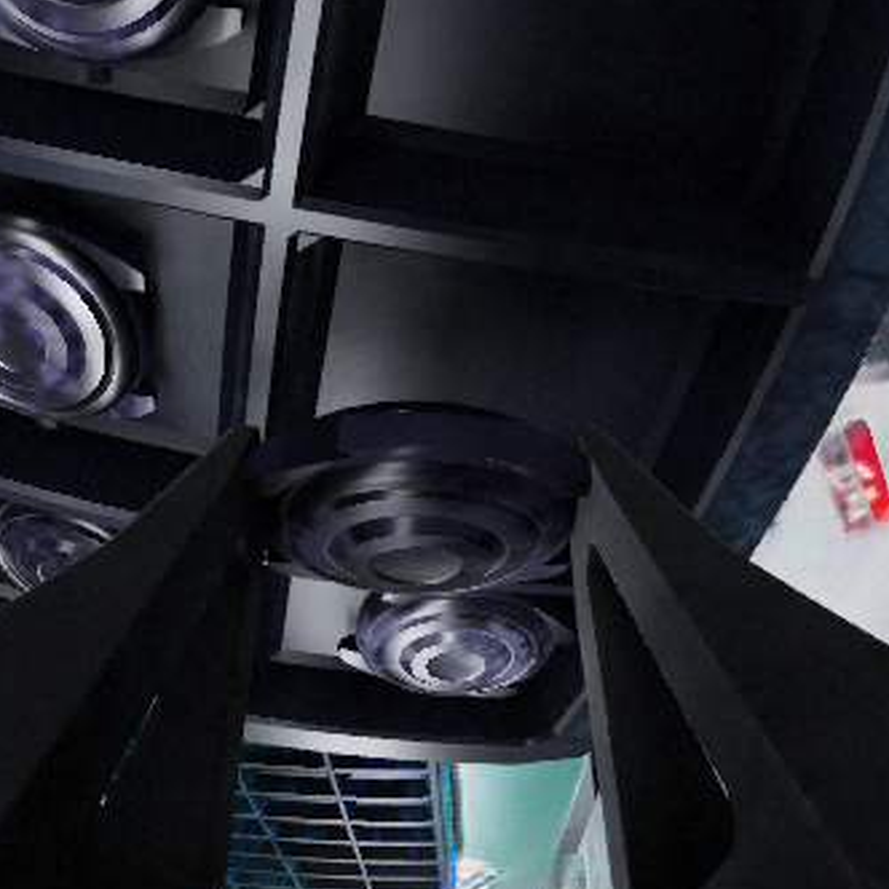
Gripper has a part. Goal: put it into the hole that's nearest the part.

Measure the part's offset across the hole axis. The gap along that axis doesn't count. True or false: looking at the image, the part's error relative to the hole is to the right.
False

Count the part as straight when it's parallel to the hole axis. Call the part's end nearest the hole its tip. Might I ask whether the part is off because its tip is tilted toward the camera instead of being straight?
Yes

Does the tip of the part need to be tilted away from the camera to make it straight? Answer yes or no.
yes

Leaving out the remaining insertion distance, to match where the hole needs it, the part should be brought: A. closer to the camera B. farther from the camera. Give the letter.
B

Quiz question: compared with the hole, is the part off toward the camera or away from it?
Toward it

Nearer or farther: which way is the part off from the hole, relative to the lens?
Nearer
